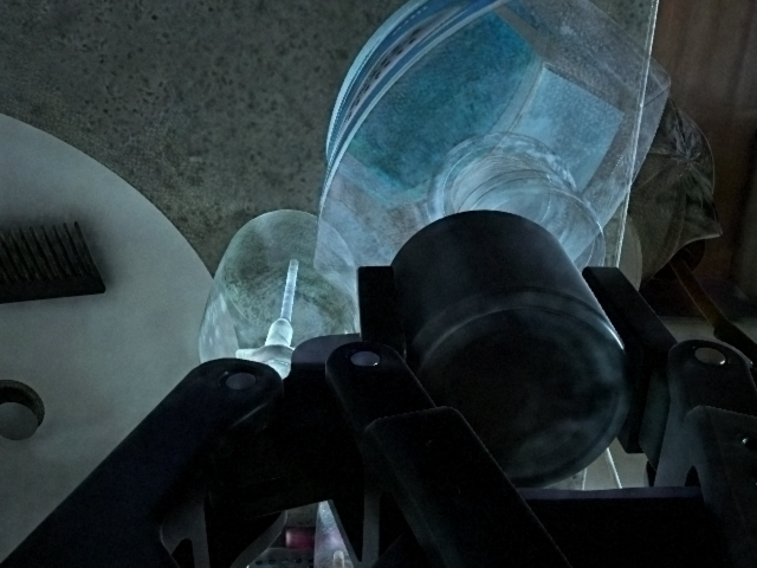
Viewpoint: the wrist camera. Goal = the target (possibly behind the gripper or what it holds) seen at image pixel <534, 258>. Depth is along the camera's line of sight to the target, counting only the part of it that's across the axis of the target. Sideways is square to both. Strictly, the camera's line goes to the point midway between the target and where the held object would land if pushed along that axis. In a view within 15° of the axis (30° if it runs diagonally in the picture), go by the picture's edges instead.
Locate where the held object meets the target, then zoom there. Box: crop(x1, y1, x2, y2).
crop(140, 70, 610, 540)
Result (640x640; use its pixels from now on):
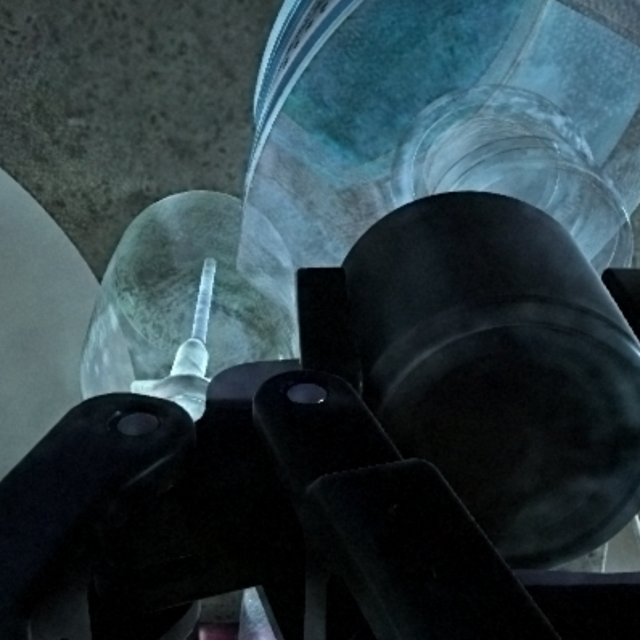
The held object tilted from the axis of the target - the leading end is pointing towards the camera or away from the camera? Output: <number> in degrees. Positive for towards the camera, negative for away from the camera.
0
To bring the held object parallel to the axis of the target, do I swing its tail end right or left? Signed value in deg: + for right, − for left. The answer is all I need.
0
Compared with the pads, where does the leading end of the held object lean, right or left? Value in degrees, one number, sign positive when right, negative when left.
1
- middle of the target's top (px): (536, 256)
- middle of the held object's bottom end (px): (462, 313)
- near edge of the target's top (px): (496, 171)
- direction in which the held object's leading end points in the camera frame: [-0.04, -0.38, 0.92]
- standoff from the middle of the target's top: 18.8 mm
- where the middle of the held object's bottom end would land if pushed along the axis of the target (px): (445, 270)
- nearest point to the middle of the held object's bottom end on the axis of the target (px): (561, 298)
